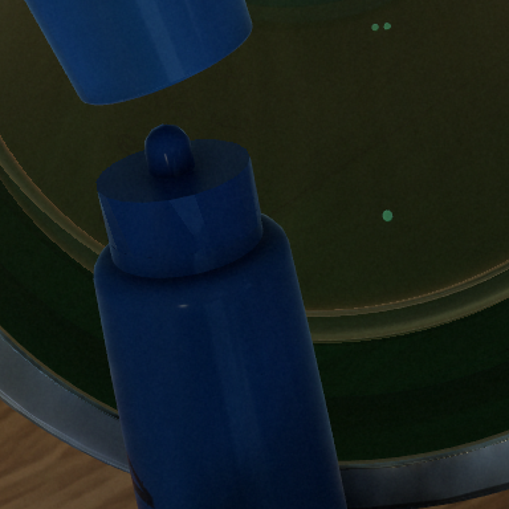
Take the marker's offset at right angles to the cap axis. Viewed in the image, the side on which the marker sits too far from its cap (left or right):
Left
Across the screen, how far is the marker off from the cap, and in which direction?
2.2 mm to the left
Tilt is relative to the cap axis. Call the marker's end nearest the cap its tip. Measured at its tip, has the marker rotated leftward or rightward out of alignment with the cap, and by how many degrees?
Rightward, 11°
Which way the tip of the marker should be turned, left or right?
It should be turned to the left.
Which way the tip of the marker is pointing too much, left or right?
It points too much to the right.
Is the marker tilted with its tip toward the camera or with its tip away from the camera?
It's tilted 2° with its tip toward the camera.
